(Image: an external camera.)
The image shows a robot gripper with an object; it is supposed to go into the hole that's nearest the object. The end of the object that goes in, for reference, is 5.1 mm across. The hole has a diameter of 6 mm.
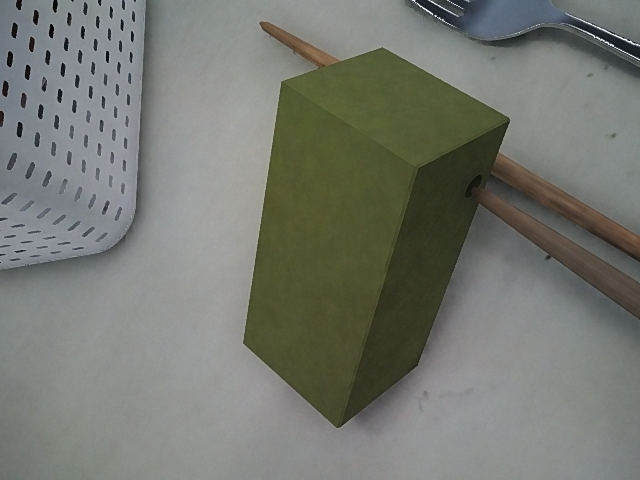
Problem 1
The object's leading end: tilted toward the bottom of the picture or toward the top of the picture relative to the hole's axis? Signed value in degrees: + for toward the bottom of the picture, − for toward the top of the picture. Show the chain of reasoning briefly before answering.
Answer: Leading end at (472, 189)
30 mm back along its center line: (582, 262)
If it were straight, that would be at (585, 260)
The difference has a component of 3.7 px toward the bottom of the picture
At about 4.77 px/mm, that's 3.7 / 4.77 = 0.8 mm
Its tail end leans asin(0.8 / 30) = 2° that way, so its leading end points toward the top of the picture
=> -2

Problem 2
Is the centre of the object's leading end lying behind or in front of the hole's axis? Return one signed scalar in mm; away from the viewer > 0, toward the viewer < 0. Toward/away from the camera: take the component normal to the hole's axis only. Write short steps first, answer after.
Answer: Leading end at (472, 189), hole at (473, 186)
Gap along the axis ≈ 0.2 mm
Pushed straight in, it lands at (472, 189)
Its miss has a component of 0.3 px away from the viewer
Scale that way ≈ 1.49 px/mm
Offset = 0.3 / 1.49 = 0.2 mm
=> 0.2
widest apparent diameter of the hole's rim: 27 px
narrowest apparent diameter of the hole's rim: 9 px
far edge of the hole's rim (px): (477, 188)
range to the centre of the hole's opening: 17.7 cm
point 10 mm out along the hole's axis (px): (509, 208)
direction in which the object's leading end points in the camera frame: [-0.68, -0.55, 0.49]
